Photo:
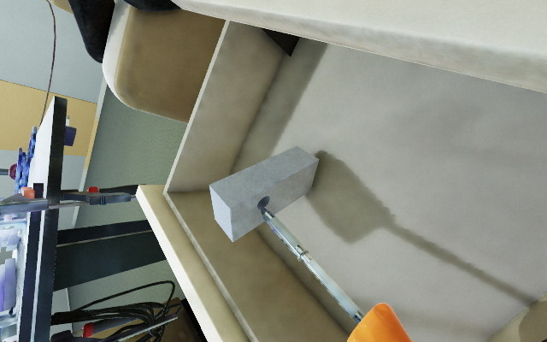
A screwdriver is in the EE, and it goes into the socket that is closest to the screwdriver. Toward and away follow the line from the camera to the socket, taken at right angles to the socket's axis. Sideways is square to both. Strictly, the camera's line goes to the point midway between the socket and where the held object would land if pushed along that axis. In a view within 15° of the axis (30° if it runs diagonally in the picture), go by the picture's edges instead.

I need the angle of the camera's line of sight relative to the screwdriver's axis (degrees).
49°

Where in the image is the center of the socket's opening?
[263, 202]

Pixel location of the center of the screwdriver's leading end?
[260, 207]

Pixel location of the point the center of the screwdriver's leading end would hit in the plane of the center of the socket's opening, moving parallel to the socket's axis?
[258, 206]

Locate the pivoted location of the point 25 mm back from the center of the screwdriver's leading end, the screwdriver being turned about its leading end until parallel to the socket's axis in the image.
[279, 226]

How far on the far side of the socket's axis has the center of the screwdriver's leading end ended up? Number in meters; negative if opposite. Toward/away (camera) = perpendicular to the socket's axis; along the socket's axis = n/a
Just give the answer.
-0.002

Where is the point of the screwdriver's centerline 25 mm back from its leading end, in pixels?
[276, 225]

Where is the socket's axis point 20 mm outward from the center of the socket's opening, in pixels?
[278, 217]

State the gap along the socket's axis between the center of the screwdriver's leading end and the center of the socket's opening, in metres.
0.003 m

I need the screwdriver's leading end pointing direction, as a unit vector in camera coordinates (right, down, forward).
[-0.55, -0.43, 0.72]

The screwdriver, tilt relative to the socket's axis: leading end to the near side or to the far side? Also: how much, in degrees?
Far side, 12°

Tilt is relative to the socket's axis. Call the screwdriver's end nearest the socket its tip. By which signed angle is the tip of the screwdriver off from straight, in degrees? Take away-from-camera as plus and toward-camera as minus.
+12°

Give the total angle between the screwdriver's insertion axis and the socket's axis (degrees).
13°
